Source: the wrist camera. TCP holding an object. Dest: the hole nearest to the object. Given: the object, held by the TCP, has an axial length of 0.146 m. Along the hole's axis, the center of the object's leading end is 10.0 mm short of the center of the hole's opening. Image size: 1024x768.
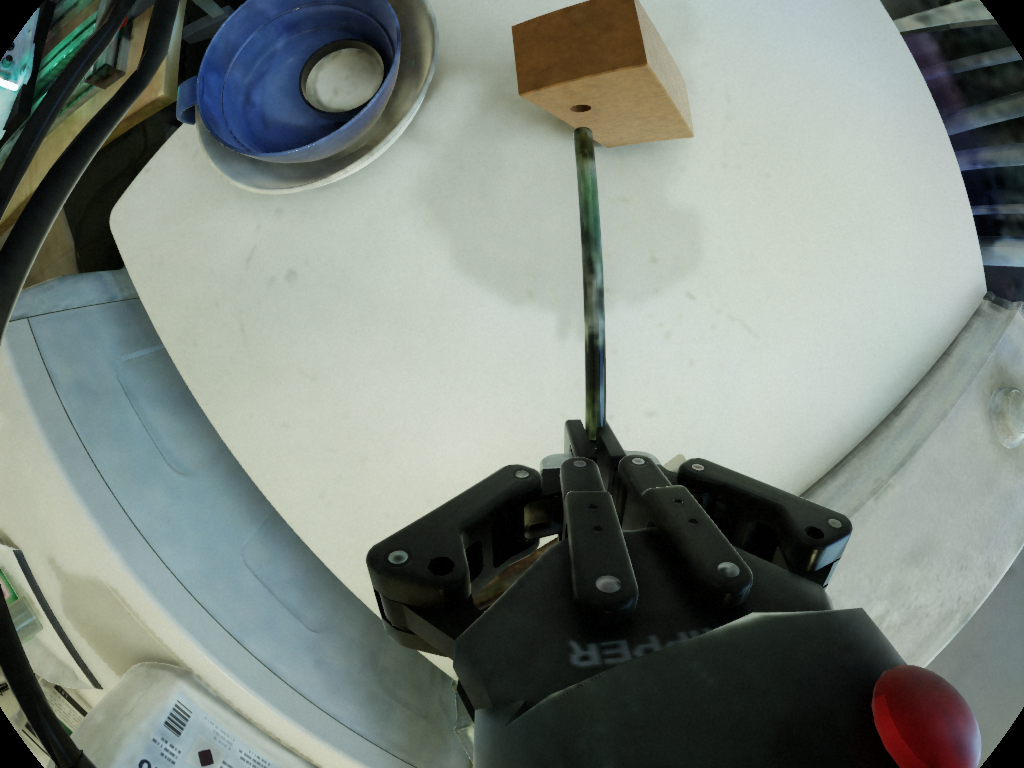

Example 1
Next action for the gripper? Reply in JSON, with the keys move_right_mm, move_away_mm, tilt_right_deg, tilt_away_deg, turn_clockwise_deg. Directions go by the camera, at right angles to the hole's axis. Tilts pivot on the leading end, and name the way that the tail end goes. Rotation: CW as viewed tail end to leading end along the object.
{"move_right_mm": 0.4, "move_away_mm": -1.8, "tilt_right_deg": 1, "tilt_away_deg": 12, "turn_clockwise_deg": 0}
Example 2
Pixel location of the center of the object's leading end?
[582, 130]
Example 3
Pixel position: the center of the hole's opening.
[580, 108]
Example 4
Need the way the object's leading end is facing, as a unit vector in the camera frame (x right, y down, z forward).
[-0.02, -1.00, -0.06]
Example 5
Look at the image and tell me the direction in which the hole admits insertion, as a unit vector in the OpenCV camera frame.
[-0.08, -0.96, -0.26]
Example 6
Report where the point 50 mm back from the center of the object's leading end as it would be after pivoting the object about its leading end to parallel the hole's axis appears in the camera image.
[593, 240]
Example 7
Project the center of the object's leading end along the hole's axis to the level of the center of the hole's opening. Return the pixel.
[580, 110]
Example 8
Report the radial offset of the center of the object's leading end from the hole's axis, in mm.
1.9 mm
